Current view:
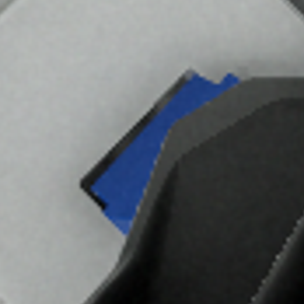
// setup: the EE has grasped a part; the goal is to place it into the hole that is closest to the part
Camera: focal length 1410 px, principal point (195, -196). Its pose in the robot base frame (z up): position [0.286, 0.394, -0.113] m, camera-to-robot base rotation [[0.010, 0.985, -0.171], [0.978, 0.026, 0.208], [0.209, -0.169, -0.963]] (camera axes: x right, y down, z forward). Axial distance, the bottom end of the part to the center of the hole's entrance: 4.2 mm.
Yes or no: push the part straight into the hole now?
No. Swing the part's back end 11° to the left and 11° toward the top of the picture, pivoting on its leading end. Then slide it straight in.
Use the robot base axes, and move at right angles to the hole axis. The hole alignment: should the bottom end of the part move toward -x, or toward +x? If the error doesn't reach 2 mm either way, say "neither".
neither
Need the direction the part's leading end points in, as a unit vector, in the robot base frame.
[-0.19, -0.19, -0.96]
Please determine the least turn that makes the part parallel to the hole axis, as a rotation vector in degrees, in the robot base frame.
[11, -11, 0]
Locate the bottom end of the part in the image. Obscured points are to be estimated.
(161, 147)
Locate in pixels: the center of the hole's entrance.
(157, 147)
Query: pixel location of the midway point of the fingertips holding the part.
(247, 137)
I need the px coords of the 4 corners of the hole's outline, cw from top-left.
(191, 66), (234, 110), (121, 230), (77, 184)
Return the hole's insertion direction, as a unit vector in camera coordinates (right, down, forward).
[-0.21, 0.17, 0.96]
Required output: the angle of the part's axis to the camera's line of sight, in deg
26
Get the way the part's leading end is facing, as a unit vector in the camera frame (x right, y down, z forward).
[-0.39, -0.03, 0.92]
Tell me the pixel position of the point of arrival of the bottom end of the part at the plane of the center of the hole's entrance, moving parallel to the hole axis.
(154, 145)
